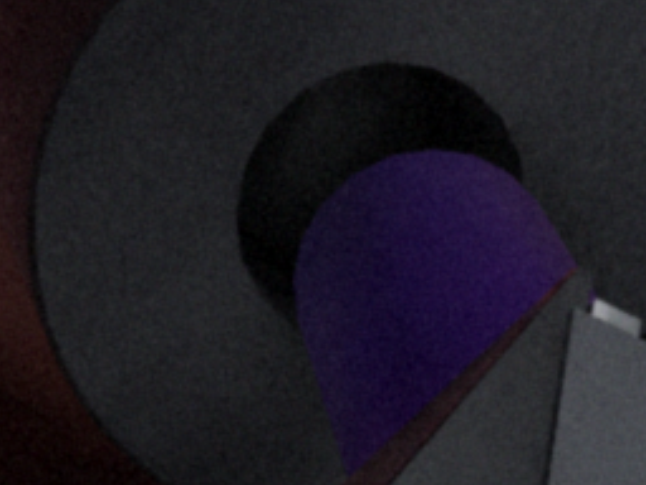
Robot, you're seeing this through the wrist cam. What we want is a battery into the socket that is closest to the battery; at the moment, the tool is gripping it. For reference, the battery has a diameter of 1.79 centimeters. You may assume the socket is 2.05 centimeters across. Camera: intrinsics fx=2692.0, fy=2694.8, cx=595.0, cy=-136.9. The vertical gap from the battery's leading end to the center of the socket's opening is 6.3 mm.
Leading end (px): (424, 272)
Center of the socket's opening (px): (382, 206)
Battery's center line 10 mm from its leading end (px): (448, 325)
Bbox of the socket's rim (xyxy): [235, 61, 524, 349]
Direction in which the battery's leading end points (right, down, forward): [-0.22, -0.20, 0.96]
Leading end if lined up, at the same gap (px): (405, 232)
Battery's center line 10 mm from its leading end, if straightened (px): (463, 318)
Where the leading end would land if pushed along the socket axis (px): (401, 246)
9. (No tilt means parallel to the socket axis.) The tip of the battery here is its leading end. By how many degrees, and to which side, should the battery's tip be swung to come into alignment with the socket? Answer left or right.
6 degrees, left
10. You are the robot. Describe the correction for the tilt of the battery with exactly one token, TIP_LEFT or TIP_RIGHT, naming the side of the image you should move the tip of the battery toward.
TIP_LEFT
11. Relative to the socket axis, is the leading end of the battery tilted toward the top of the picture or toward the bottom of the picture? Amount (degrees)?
2 deg up
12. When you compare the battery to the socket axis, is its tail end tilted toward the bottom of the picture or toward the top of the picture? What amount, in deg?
2 deg down
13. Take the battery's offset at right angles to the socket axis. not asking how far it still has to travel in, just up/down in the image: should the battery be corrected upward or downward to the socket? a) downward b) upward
b
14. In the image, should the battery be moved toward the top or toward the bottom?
Top
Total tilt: 6 deg
